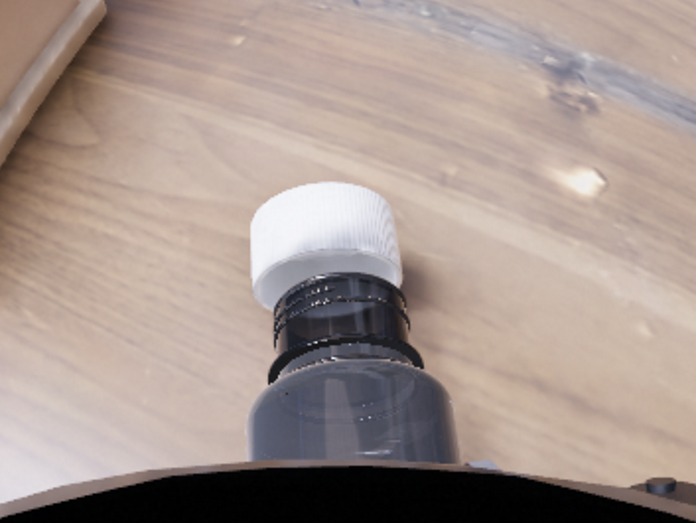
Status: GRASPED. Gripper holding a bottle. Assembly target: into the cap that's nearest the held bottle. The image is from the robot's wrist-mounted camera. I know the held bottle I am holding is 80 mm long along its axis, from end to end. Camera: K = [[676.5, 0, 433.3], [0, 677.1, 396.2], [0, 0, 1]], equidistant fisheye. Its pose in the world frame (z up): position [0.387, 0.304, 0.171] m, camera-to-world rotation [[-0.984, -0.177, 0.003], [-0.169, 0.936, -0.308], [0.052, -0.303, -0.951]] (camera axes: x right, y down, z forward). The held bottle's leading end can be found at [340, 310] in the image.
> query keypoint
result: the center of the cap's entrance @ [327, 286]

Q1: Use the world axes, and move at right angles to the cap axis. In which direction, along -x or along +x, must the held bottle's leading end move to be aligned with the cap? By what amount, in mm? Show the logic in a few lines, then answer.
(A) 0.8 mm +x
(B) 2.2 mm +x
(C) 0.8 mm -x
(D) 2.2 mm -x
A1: Move right ≈ -2.4 mm, along [-0.95, -0.31, -0.04]
Move farther from the camera ≈ -2.1 mm, along [0.04, 0.02, -1.00]
x: -2.4 × -0.95 + -2.1 × 0.04 = 2.2 mm
Answer: B
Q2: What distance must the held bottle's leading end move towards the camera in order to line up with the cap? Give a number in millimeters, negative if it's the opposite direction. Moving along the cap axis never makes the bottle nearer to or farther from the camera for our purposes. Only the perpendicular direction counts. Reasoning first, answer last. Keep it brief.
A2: Leading end at [340, 310], cap at [327, 286]
Gap along the axis ≈ 5.6 mm
Pushed straight in, it lands at [338, 289]
Its miss has a component of 4.0 px farther from the camera
Scale that way ≈ 1.88 px/mm
Offset = 4.0 / 1.88 = 2.1 mm
Answer: 2.1
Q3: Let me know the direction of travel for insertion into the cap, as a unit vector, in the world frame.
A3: [0.31, -0.95, 0.00]
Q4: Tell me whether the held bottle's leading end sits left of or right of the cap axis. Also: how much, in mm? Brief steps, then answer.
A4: Leading end at [340, 310], cap at [327, 286]
Gap along the axis ≈ 5.6 mm
Pushed straight in, it lands at [338, 289]
Its miss has a component of 9.8 px right
Scale that way ≈ 4.09 px/mm
Offset = 9.8 / 4.09 = 2.4 mm
Answer: right, 2.4 mm
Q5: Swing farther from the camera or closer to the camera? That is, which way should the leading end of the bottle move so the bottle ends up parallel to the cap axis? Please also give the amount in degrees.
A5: closer, 8°
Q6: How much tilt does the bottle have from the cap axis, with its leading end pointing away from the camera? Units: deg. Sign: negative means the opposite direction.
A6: 8
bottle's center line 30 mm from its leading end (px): [350, 422]
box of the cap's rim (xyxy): [258, 250, 396, 316]
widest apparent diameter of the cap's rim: 138 px
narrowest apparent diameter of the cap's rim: 64 px
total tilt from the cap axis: 8°
